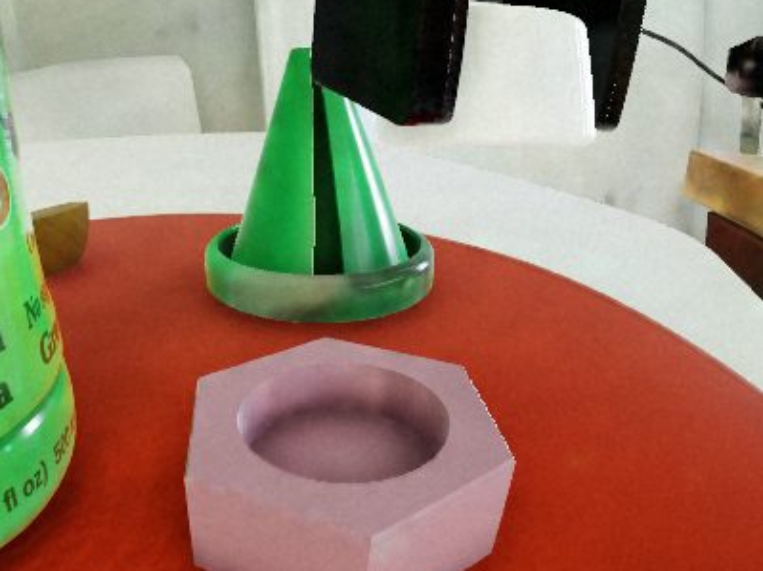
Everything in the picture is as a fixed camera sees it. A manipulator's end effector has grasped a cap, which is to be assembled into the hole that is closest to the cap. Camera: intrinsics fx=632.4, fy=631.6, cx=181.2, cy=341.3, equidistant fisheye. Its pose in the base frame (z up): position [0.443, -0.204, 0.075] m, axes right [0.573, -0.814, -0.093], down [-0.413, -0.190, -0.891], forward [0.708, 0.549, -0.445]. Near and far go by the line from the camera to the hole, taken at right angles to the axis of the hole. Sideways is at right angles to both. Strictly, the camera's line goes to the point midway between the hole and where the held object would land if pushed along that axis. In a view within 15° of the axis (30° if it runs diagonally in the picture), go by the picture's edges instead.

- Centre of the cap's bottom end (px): (485, 143)
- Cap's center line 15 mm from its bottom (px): (476, 33)
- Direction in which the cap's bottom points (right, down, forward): [0.11, 0.95, 0.30]
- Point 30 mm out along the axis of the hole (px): (348, 219)
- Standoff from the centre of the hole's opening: 39.5 mm
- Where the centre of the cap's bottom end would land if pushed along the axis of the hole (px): (462, 396)
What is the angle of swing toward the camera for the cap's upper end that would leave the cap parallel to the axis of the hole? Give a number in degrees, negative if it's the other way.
8
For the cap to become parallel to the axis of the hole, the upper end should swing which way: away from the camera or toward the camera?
Toward
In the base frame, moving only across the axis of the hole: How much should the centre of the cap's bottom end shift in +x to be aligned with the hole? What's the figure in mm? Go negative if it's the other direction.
-12.6
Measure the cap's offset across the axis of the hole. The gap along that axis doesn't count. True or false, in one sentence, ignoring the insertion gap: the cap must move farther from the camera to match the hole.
False, it must not move farther from the camera.
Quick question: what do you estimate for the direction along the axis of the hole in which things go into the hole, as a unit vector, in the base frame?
[0.00, 0.00, -1.00]
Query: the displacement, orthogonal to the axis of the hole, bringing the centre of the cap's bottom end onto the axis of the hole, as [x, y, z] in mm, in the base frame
[-12.6, 15.5, 0.0]
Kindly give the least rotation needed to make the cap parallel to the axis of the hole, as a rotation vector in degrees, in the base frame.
[6, -7, 0]
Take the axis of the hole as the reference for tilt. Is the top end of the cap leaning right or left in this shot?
Left.
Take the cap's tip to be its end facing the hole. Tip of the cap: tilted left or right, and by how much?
Right by 4°
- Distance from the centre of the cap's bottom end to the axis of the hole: 19.9 mm
